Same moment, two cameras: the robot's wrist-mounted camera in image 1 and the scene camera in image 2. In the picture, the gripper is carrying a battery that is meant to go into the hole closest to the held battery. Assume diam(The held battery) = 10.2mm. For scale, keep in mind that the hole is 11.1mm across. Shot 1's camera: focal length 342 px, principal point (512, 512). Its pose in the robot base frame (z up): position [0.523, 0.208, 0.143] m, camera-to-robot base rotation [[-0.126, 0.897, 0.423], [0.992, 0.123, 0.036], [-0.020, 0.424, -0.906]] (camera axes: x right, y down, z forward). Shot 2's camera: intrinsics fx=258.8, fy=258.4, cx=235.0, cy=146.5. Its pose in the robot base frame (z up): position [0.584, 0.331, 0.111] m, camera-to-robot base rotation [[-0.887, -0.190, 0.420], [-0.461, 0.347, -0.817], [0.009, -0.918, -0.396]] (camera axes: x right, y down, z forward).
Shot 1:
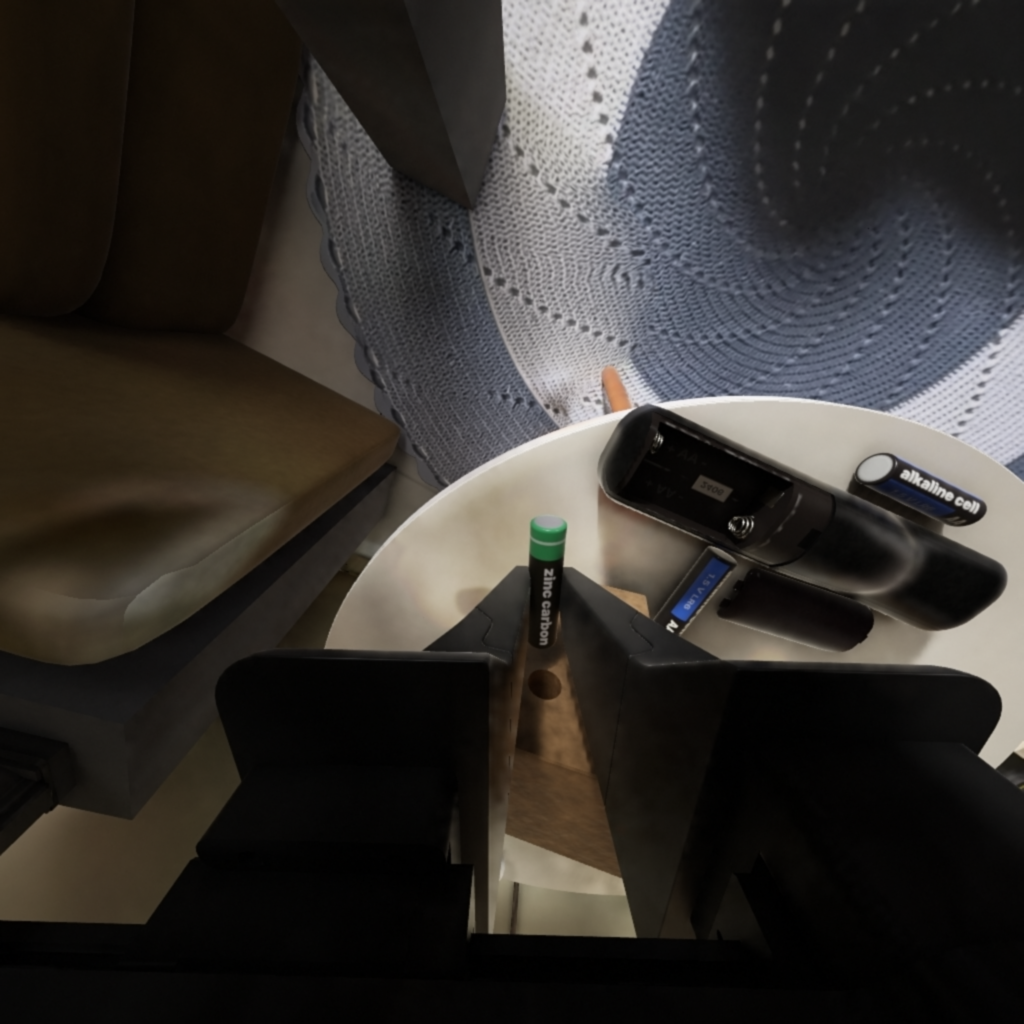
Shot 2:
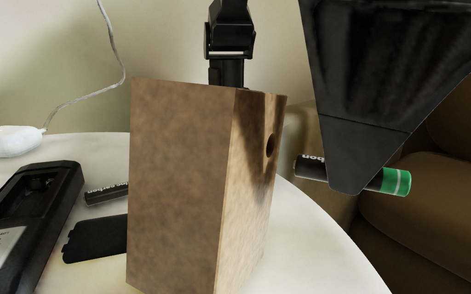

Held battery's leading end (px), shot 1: (540, 640)
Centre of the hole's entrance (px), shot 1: (544, 683)
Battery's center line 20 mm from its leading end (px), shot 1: (544, 591)
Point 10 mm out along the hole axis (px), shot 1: (550, 662)
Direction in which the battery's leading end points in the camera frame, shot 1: [-0.02, 0.91, 0.42]
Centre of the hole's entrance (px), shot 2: (270, 145)
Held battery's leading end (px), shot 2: (293, 164)
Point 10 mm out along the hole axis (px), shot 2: (292, 149)
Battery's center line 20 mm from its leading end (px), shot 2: (341, 172)
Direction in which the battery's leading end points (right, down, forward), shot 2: [-0.93, -0.15, 0.33]
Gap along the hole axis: 10.6 mm
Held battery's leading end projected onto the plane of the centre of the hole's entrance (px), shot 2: (271, 159)
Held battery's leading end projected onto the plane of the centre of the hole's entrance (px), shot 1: (535, 662)
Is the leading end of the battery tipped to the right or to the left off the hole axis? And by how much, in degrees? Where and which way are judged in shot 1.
6 degrees right
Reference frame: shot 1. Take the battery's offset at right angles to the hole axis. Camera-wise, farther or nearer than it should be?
Farther
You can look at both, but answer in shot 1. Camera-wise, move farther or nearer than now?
Nearer
